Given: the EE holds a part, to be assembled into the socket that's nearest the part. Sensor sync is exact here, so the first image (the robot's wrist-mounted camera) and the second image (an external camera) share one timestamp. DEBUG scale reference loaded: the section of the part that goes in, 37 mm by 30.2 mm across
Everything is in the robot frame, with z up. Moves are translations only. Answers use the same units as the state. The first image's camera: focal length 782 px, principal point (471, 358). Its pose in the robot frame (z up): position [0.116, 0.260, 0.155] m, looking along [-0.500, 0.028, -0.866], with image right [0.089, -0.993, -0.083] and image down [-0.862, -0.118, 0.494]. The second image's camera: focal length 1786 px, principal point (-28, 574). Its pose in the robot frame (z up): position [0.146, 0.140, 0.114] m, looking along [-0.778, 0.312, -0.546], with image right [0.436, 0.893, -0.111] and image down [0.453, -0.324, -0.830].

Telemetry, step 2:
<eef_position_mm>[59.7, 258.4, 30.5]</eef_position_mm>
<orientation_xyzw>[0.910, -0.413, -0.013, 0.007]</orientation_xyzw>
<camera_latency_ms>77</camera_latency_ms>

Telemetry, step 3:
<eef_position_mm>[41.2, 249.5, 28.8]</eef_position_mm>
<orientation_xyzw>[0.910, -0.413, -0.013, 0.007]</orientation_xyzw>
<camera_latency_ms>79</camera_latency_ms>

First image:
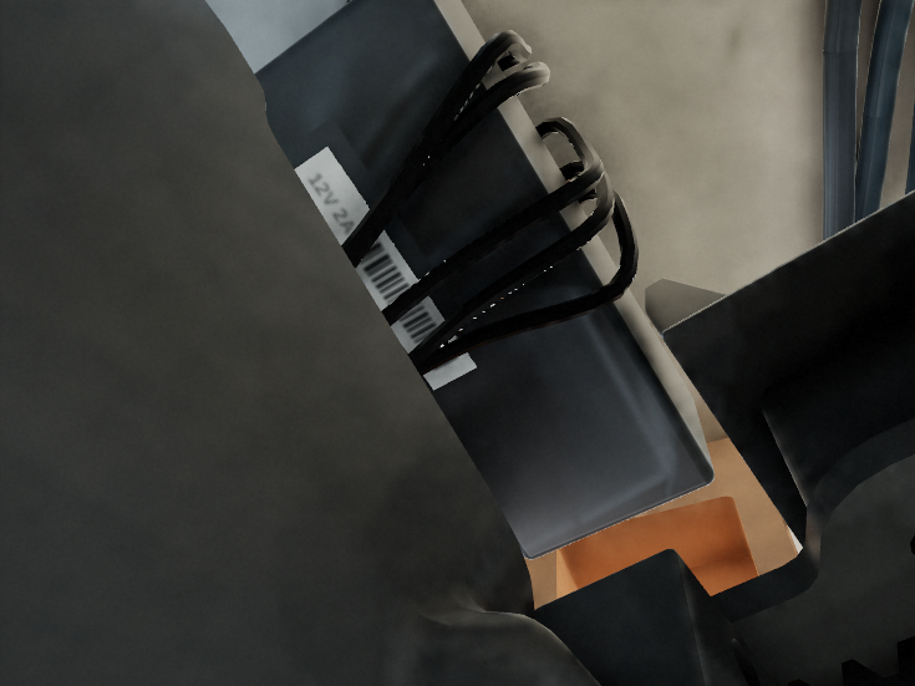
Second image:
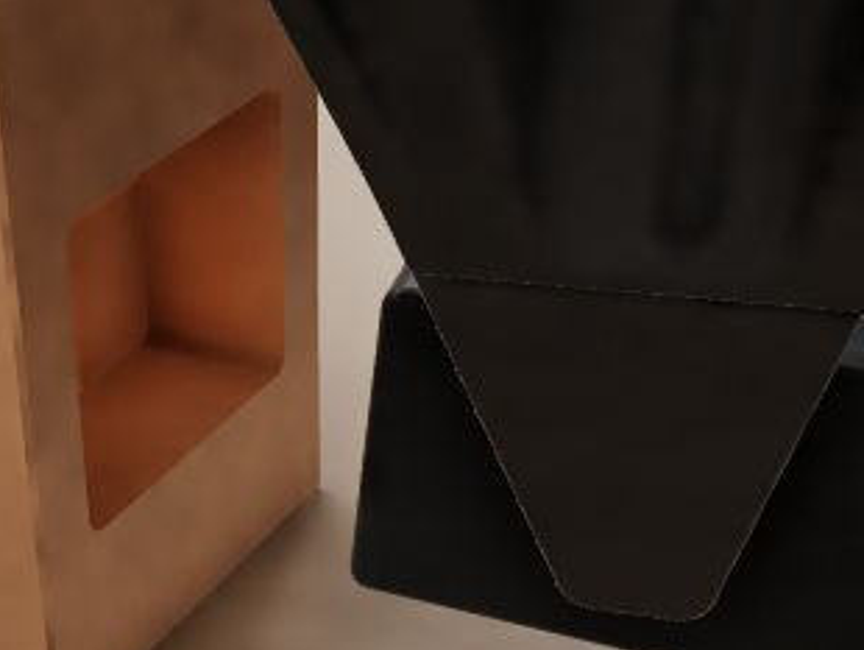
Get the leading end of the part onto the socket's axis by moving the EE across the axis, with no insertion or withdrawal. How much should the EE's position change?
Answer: [-0.1, 0.2, 0.0]

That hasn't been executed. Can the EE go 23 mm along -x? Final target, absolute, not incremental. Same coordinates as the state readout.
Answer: [18.2, 249.5, 28.8]
